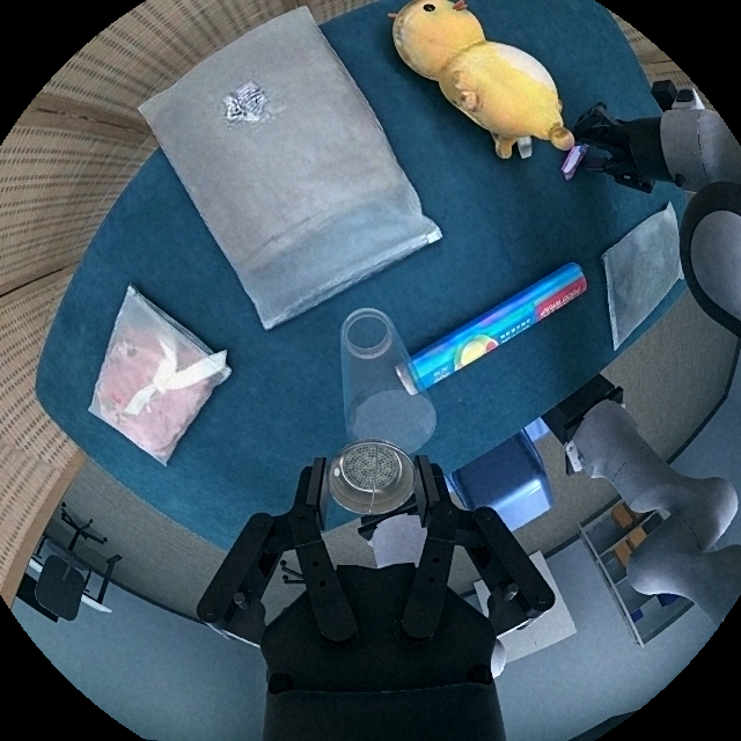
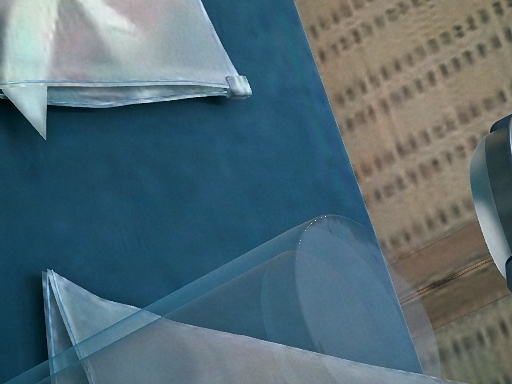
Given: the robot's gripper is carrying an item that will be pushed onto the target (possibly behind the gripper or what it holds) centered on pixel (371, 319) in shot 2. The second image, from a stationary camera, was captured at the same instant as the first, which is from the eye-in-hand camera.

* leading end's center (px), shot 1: [370, 467]
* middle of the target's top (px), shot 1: [392, 427]
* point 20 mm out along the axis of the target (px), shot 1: [397, 447]
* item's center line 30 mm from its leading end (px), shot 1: [372, 497]
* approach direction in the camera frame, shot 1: [-0.11, -0.49, 0.86]
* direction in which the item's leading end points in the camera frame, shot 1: [-0.03, -0.23, 0.97]
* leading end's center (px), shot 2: [490, 220]
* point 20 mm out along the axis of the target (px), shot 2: [427, 292]
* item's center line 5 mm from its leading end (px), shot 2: [507, 215]
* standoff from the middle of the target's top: 39.1 mm
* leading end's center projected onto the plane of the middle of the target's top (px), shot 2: [381, 274]
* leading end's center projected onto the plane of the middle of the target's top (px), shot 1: [364, 426]
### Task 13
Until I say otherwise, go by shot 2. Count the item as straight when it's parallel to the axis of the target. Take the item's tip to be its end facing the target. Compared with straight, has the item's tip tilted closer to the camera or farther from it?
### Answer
Closer to the camera.
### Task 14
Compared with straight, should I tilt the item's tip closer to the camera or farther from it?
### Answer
Farther from the camera.
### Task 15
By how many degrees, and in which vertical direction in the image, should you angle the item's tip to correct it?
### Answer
10° down
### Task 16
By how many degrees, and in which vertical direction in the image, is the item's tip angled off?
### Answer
10° up
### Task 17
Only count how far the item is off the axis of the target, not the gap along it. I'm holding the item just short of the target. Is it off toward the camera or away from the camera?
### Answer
It's off away from the camera.
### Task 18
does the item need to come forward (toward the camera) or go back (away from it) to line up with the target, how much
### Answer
forward, 17.3 mm
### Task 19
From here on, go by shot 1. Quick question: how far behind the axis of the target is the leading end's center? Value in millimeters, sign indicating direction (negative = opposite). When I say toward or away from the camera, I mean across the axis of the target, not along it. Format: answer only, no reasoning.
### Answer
-6.4
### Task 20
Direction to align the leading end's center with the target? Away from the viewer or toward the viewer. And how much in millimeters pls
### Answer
away, 6.4 mm
